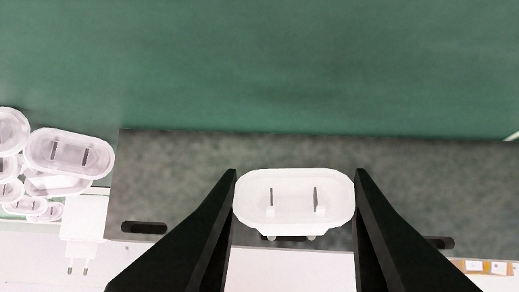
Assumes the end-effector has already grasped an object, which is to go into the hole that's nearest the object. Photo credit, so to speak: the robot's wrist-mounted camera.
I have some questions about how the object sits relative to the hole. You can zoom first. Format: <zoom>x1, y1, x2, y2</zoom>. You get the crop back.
<zoom>230, 142, 380, 292</zoom>
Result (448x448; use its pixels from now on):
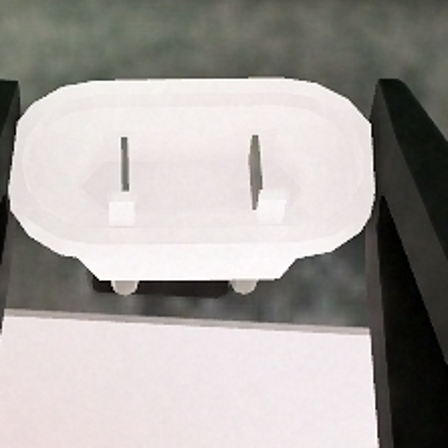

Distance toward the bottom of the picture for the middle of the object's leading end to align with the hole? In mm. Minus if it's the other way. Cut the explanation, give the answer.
-2.7

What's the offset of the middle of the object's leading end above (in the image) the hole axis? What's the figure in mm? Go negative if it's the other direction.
-2.7

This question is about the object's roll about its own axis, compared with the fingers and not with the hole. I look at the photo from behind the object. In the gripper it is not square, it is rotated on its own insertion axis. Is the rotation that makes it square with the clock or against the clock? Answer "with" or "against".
with

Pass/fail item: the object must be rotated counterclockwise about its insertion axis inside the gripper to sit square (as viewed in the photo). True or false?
False

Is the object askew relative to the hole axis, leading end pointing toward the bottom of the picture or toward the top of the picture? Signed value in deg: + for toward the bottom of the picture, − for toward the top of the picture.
+19

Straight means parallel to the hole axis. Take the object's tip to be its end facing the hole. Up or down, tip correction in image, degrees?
Up 19°

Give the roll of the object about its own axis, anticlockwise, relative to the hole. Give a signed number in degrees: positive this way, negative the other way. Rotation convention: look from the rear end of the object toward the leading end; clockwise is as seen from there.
+4

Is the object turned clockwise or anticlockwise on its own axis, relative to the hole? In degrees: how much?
Anticlockwise, 4°

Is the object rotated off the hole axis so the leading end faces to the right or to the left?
Left

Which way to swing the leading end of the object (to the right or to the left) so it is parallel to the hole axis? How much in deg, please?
Right, 2°
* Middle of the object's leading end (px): (183, 286)
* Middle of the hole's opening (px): (158, 276)
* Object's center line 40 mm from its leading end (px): (192, 154)
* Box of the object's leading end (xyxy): [113, 273, 254, 299]
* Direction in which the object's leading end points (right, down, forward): [0.03, 0.58, 0.82]

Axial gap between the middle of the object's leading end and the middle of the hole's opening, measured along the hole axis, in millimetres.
Hard to tell from nearly end-on: roughly 1 to 24 mm. A look from the side would help.
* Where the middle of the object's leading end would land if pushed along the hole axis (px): (184, 293)
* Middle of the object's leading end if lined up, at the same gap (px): (156, 268)
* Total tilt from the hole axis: 19°
